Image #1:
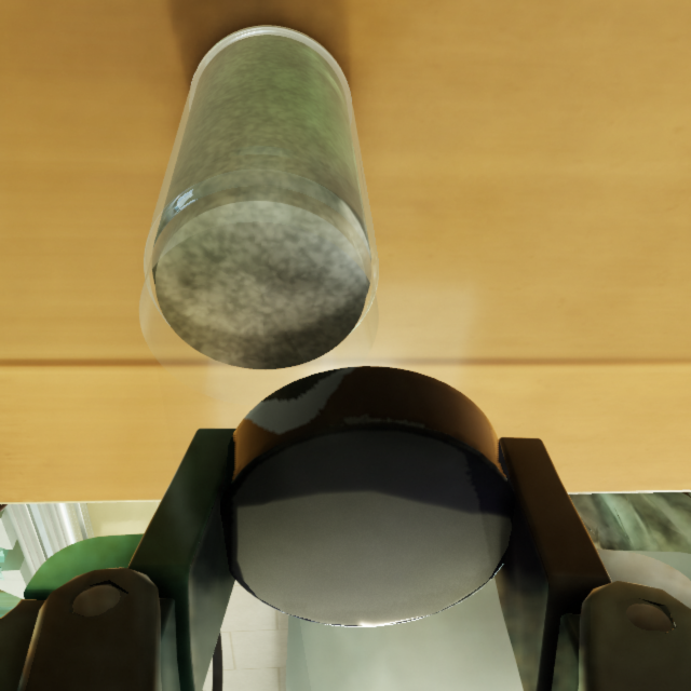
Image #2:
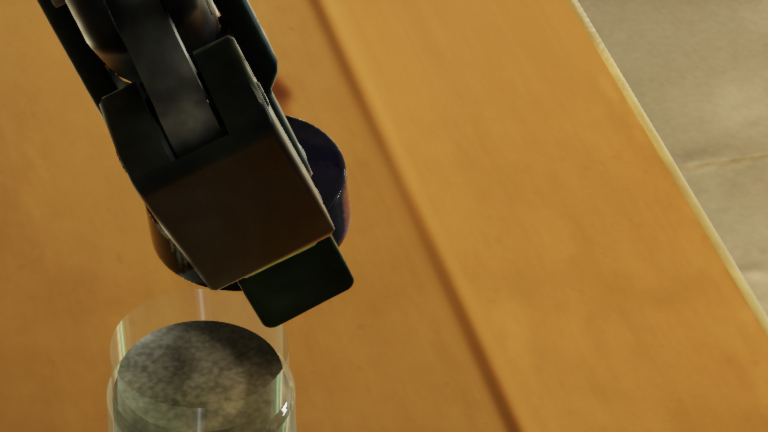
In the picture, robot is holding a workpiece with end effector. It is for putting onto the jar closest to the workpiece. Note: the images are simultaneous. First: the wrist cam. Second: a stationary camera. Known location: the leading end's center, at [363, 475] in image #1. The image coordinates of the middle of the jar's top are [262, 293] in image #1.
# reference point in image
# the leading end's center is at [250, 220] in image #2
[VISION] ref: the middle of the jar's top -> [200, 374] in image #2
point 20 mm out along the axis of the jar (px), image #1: [258, 372]
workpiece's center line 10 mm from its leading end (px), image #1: [366, 524]
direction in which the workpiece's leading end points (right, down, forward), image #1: [-0.03, -0.57, 0.82]
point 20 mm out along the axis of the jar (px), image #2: [198, 306]
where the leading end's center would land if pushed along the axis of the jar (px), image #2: [252, 315]
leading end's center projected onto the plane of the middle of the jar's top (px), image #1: [351, 359]
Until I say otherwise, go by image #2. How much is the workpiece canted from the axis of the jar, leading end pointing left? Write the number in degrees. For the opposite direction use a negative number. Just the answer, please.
-6
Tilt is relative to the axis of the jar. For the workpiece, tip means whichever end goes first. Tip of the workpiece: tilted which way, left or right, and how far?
6° to the right
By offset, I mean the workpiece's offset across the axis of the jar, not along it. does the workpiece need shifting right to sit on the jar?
no
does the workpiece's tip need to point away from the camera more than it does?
no
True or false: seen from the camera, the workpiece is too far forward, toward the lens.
False
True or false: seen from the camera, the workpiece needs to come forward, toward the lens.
True
